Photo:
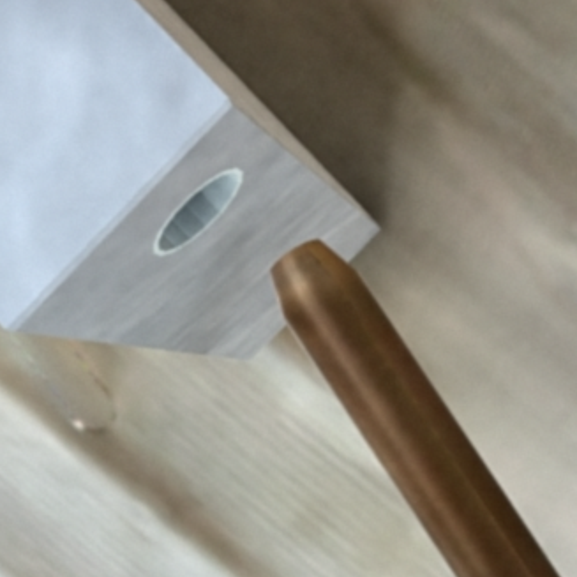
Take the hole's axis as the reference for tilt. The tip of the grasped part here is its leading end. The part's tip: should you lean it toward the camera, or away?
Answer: toward

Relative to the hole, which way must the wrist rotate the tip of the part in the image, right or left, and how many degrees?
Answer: Left, 10 degrees

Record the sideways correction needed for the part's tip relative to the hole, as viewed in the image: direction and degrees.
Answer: Left, 10°

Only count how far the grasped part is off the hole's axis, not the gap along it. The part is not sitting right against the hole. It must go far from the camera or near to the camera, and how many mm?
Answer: Near to the camera, by 1.8 mm.

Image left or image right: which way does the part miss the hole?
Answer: Image right

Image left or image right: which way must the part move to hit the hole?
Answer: Image left

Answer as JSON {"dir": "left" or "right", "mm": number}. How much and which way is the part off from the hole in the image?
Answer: {"dir": "right", "mm": 3.9}
